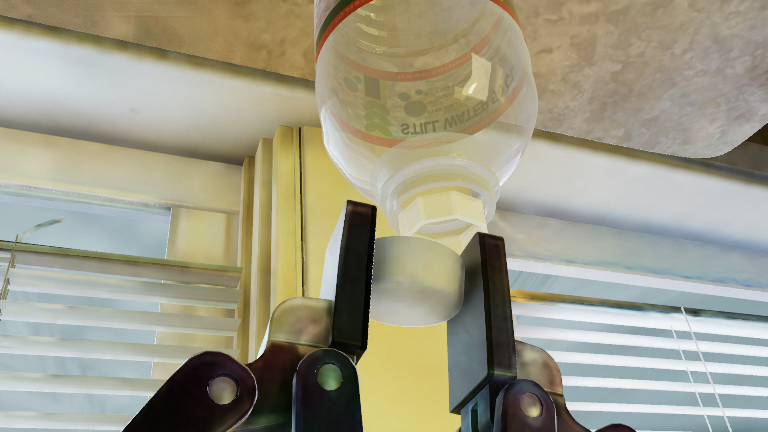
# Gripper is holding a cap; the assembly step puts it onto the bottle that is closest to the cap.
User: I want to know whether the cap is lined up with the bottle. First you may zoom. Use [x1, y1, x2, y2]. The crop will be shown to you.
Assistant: [230, 80, 530, 380]
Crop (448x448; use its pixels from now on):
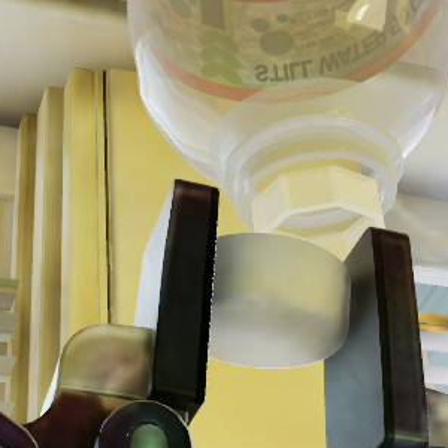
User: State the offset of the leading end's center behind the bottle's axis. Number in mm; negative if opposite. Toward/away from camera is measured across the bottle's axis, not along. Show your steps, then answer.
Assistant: Leading end at [264, 276], bottle at [322, 240]
Gap along the axis ≈ 6.6 mm
Pushed straight on, it lands at [260, 242]
Its miss has a component of 6.1 px toward the viewer
Scale that way ≈ 3.22 px/mm
Offset = 6.1 / 3.22 = 1.9 mm
Answer: -1.9
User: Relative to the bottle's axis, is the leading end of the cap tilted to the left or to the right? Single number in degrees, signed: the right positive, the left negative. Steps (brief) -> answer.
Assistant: Leading end at [264, 276]
10 mm back along its center line: [259, 332]
If it were straight, that would be at [269, 330]
The difference has a component of 10.2 px to the left
At about 6.35 px/mm, that's 10.2 / 6.35 = 1.6 mm
Its rear end leans asin(1.6 / 10) = 9° that way, so its leading end points to the right
Answer: +9
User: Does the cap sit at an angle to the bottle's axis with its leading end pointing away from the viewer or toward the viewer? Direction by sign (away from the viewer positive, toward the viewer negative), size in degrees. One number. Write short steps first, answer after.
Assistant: Leading end at [264, 276]
10 mm back along its center line: [259, 332]
If it were straight, that would be at [269, 330]
The difference has a component of 0.8 px away from the viewer
At about 2.98 px/mm, that's 0.8 / 2.98 = 0.3 mm
Its rear end leans asin(0.3 / 10) = 2° that way, so its leading end points toward the viewer
Answer: -2
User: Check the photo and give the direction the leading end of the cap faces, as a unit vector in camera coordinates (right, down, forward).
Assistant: [0.09, -0.84, 0.54]
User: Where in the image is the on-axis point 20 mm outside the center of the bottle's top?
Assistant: [337, 347]
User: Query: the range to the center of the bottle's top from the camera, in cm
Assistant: 16.7 cm
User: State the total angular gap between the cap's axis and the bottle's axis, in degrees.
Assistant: 9
